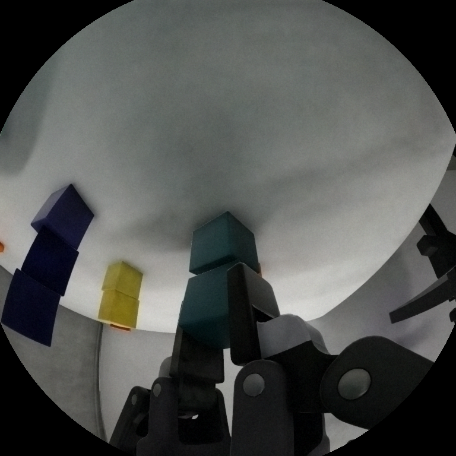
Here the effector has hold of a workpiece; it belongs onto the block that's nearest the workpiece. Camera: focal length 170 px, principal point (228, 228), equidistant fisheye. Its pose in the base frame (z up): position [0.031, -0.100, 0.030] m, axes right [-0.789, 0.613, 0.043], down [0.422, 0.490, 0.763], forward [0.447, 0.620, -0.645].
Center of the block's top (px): (225, 273)
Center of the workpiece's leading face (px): (225, 287)
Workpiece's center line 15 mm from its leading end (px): (225, 313)
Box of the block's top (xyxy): [187, 254, 261, 286]
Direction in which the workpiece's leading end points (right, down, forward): [-0.01, -0.45, 0.89]
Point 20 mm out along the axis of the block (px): (226, 313)
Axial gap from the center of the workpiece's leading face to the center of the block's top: 0.0071 m
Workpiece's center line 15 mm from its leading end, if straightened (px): (226, 318)
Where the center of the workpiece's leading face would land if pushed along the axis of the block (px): (225, 273)
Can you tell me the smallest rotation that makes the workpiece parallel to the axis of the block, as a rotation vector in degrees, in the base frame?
[-19, 13, 0]
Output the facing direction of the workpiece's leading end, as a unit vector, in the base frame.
[0.22, 0.33, -0.92]
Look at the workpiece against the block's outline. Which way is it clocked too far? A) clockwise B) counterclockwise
A
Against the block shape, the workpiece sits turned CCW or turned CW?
CW
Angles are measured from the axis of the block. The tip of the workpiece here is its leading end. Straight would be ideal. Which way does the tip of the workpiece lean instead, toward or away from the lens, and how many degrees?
Away from the lens, 23°
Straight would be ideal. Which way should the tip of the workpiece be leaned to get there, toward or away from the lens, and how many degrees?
Toward the lens, 23°
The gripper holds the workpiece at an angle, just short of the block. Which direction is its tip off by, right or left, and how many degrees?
Right, 2 degrees
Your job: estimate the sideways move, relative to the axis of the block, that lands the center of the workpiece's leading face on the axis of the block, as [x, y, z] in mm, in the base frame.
[0.0, 0.0, 0.0]
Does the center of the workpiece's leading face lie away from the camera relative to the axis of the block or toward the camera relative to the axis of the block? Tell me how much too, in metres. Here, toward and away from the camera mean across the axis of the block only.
0.0000 m
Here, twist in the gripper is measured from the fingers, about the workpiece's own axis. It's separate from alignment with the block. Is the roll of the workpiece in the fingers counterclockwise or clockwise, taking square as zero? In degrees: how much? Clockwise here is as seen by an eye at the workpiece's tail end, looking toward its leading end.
15° clockwise
